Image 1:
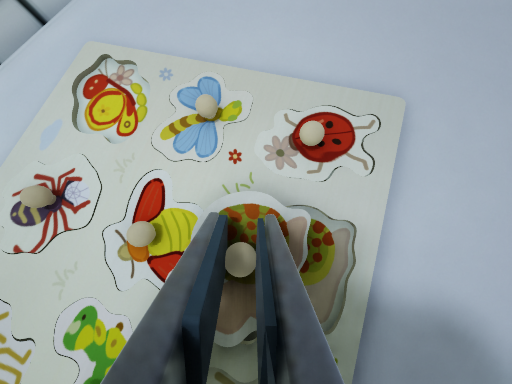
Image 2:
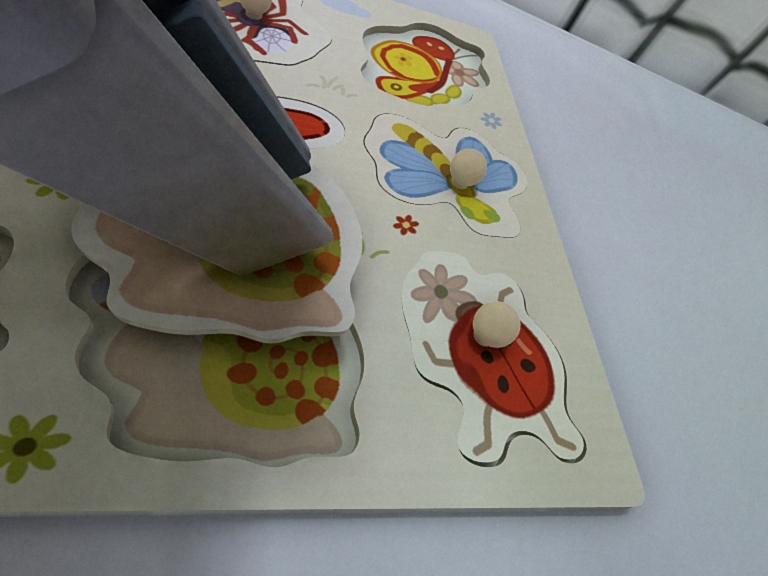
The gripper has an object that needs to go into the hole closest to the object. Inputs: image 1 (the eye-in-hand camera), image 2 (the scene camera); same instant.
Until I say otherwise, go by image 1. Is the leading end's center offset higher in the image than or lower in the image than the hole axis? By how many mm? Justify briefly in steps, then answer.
Leading end at (236,270), hole at (290,275)
Gap along the axis ≈ 12.6 mm
Pushed straight in, it lands at (241,267)
Its miss has a component of 7.9 px up in the image
Scale that way ≈ 2.27 px/mm
Offset = 7.9 / 2.27 = 3.5 mm
Final answer: Higher, 3.5 mm

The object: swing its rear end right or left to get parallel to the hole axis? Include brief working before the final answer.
Leading end at (236,270)
10 mm back along its center line: (235,276)
If it were straight, that would be at (231,273)
The difference has a component of 4.1 px right
At about 2.65 px/mm, that's 4.1 / 2.65 = 1.5 mm
Its rear end leans asin(1.5 / 10) = 9° that way, so its leading end points left
Final answer: Left

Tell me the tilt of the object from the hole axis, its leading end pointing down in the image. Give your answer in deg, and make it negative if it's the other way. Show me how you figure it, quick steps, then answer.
Leading end at (236,270)
10 mm back along its center line: (235,276)
If it were straight, that would be at (231,273)
The difference has a component of 3.3 px down in the image
At about 2.89 px/mm, that's 3.3 / 2.89 = 1.1 mm
Its rear end leans asin(1.1 / 10) = 6° that way, so its leading end points up in the image
Final answer: -6

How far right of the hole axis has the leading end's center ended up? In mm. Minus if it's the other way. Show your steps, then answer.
Leading end at (236,270), hole at (290,275)
Gap along the axis ≈ 12.6 mm
Pushed straight in, it lands at (241,267)
Its miss has a component of 48.7 px left
Scale that way ≈ 2.12 px/mm
Offset = 48.7 / 2.12 = 23.0 mm
Final answer: -23.0
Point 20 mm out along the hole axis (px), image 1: (294,283)
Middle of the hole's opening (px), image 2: (217,345)
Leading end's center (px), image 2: (213,230)
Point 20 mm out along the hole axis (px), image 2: (218,301)
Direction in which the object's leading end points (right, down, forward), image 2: [-0.25, 0.37, 0.90]
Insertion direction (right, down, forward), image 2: [-0.30, 0.53, 0.80]
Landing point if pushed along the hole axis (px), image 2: (213,261)
